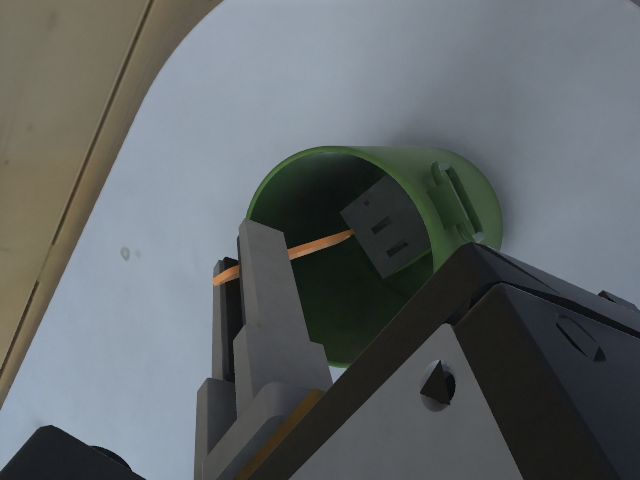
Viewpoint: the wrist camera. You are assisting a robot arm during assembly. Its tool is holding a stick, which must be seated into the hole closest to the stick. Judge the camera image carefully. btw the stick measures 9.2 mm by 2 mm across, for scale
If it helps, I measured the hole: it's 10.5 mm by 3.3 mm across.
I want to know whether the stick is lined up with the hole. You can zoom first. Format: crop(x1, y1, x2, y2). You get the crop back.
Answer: crop(310, 180, 420, 290)
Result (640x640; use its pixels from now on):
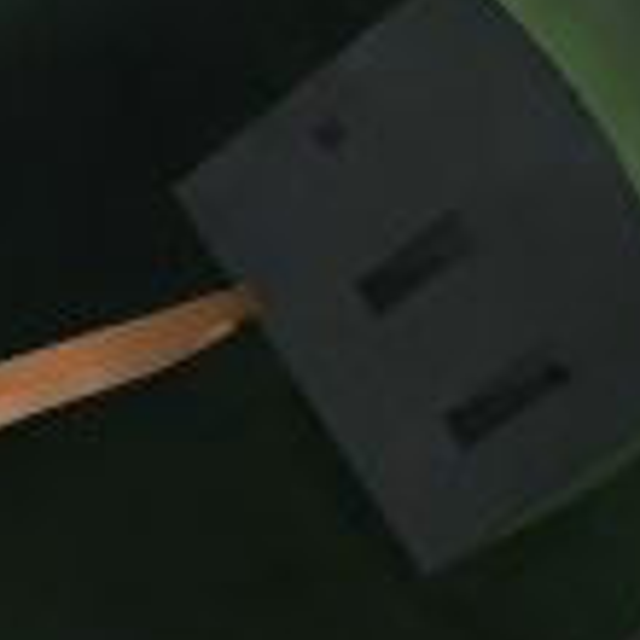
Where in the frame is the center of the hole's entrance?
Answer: x=415, y=263
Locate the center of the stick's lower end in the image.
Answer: x=215, y=323
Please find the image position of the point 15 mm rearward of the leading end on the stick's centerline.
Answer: x=102, y=360
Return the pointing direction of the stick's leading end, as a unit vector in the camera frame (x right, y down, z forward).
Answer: [0.53, -0.17, 0.83]
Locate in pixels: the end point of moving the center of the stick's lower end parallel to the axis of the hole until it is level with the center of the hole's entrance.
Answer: x=372, y=274
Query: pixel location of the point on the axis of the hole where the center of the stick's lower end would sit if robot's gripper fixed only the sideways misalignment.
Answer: x=261, y=311
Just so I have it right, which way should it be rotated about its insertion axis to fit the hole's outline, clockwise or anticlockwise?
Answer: Anticlockwise
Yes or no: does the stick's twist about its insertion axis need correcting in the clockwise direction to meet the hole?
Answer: No
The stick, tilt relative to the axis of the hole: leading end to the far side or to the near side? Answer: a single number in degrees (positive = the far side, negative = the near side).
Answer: -1
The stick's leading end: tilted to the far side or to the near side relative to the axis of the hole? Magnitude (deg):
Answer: 1° to the near side
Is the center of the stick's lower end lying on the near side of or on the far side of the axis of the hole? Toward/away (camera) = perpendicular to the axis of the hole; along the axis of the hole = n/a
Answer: Far side
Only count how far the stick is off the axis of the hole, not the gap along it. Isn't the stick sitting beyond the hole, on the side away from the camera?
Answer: Yes
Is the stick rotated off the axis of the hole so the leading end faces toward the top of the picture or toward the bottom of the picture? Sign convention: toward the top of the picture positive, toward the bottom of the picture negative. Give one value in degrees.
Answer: 1
